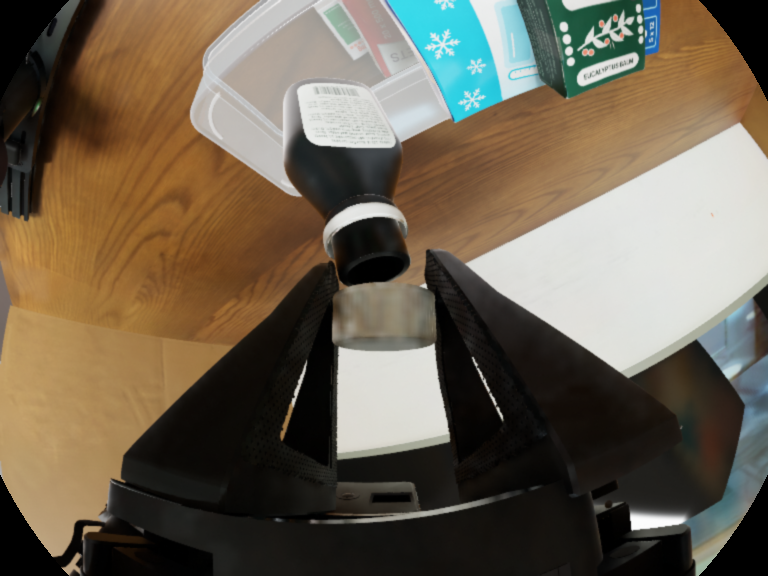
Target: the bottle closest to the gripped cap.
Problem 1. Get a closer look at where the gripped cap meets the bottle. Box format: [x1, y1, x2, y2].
[310, 210, 490, 390]
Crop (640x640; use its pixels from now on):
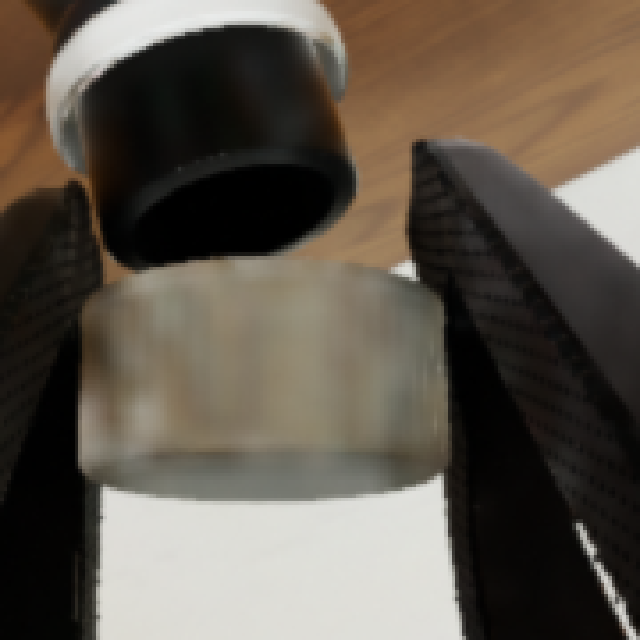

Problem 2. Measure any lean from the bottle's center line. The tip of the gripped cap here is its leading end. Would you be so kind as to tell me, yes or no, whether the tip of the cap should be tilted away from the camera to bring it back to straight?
Yes
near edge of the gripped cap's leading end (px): (242, 255)
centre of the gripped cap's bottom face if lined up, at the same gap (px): (266, 337)
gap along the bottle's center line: 11.9 mm
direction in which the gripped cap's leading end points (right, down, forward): [-0.01, -0.94, 0.34]
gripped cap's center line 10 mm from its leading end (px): (264, 435)
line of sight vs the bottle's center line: 64°
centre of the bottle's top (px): (233, 221)
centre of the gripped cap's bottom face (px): (263, 319)
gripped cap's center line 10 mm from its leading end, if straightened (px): (294, 429)

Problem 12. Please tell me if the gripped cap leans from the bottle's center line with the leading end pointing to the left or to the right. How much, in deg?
right, 14°

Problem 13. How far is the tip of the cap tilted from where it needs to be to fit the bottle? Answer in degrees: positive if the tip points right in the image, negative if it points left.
+14°
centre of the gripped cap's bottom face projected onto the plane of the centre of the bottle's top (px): (229, 198)

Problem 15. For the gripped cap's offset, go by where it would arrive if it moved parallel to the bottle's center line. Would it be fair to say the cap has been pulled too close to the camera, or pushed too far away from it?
pulled

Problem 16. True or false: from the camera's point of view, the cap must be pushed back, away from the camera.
True
